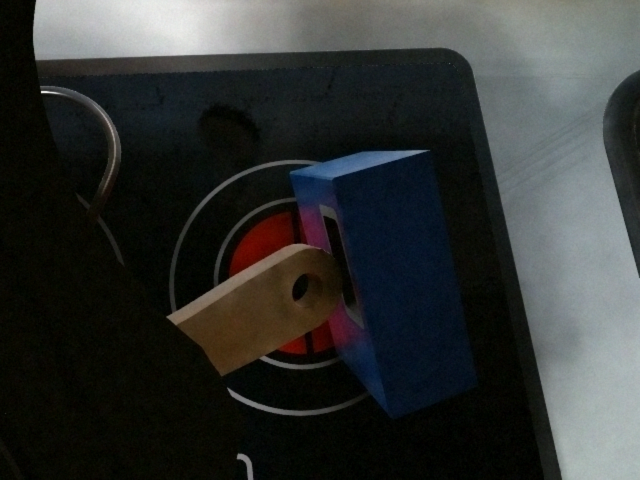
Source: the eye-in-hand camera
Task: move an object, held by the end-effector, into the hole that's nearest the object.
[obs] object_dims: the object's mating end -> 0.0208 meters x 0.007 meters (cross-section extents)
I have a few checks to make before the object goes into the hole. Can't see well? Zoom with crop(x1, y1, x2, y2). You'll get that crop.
crop(210, 120, 470, 380)
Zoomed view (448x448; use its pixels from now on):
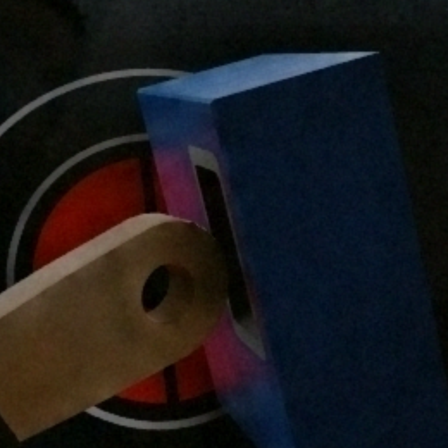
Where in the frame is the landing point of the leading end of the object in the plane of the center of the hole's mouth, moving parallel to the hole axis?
(230, 251)
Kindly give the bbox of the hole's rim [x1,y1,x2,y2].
[193, 163, 259, 342]
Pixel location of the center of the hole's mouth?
(226, 250)
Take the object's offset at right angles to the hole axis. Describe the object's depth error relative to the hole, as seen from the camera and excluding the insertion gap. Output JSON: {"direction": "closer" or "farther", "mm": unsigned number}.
{"direction": "closer", "mm": 2.6}
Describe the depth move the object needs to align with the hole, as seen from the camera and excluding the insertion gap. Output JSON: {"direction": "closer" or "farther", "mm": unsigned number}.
{"direction": "farther", "mm": 2.6}
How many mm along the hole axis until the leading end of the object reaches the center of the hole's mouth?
2.7 mm
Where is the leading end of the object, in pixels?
(213, 257)
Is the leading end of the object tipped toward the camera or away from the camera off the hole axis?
away
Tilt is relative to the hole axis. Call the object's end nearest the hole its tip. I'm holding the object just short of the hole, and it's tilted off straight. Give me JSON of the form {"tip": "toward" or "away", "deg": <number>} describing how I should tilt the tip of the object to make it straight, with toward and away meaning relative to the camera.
{"tip": "toward", "deg": 16}
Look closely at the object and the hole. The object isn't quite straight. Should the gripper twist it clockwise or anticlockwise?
anticlockwise
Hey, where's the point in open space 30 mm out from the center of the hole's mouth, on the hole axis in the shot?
(33, 313)
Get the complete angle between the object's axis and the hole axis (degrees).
19 degrees
